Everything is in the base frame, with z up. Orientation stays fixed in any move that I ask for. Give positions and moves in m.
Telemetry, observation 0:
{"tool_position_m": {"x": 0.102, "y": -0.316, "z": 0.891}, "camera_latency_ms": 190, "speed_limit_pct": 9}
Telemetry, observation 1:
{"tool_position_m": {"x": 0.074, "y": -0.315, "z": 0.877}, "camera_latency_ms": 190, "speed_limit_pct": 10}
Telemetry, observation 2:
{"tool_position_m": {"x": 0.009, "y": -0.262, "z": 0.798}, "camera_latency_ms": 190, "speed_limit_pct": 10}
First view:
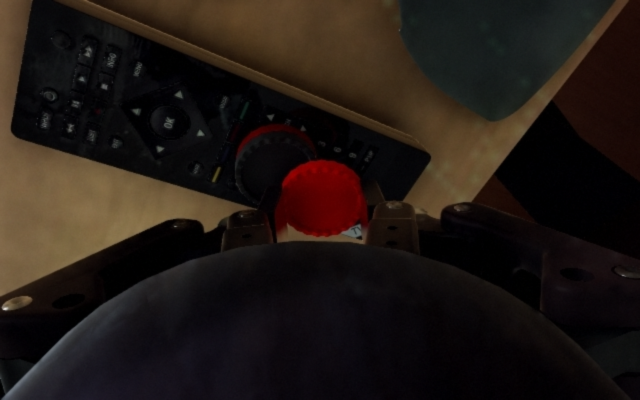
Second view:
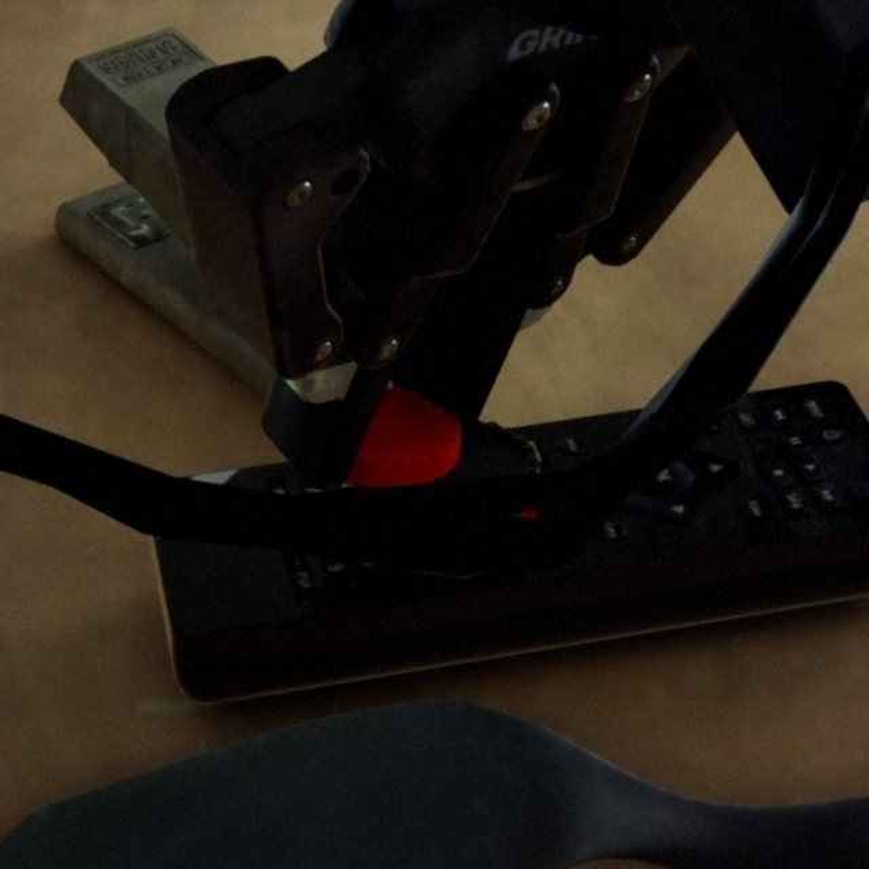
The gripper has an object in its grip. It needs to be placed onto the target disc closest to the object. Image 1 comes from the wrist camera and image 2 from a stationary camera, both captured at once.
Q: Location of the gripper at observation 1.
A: {"x": 0.074, "y": -0.315, "z": 0.877}

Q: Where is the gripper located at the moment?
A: {"x": 0.009, "y": -0.262, "z": 0.798}

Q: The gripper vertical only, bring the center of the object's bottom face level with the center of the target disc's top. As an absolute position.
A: {"x": 0.009, "y": -0.262, "z": 0.790}

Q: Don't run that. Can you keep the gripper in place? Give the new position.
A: {"x": 0.009, "y": -0.262, "z": 0.798}
